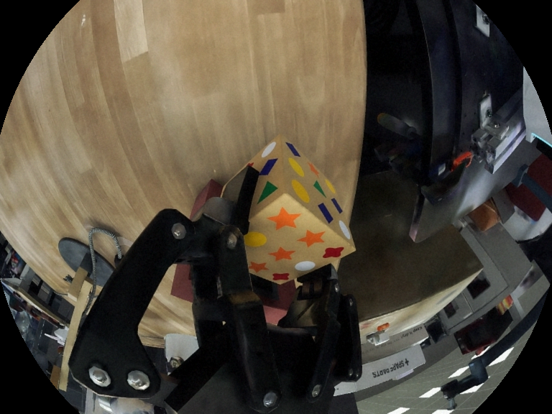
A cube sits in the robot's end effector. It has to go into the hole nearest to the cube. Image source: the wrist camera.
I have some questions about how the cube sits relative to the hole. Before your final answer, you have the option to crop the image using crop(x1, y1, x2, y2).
crop(110, 100, 360, 350)
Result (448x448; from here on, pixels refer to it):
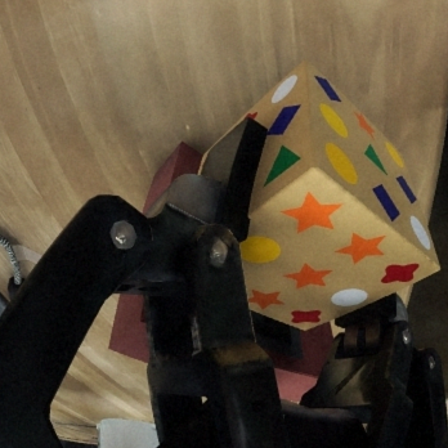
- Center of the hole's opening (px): x=238, y=270
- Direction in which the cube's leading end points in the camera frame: [-0.71, 0.51, 0.48]

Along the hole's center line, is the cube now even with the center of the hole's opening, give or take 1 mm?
No

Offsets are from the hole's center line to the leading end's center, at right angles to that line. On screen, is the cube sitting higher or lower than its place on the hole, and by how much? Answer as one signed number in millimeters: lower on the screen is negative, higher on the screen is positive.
+5.6 mm

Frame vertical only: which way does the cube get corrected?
Toward the bottom
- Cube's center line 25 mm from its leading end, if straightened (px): x=298, y=202
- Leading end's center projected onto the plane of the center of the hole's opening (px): x=217, y=269

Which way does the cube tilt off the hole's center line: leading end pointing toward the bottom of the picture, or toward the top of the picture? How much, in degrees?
Up, 4°
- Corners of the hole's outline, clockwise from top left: x=189, y=194, x=280, y=249, x=292, y=346, x=173, y=301

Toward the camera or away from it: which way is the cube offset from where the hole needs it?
Toward

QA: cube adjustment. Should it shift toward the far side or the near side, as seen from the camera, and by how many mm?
Far side, 10.8 mm

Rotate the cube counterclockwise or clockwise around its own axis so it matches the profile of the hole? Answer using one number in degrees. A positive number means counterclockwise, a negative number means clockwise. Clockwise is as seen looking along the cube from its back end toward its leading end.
1
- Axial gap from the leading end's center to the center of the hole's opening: 0.0211 m

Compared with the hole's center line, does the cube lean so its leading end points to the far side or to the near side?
Far side

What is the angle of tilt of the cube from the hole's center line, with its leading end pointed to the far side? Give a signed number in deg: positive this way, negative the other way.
7
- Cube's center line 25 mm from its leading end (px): x=298, y=209
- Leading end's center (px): x=250, y=242
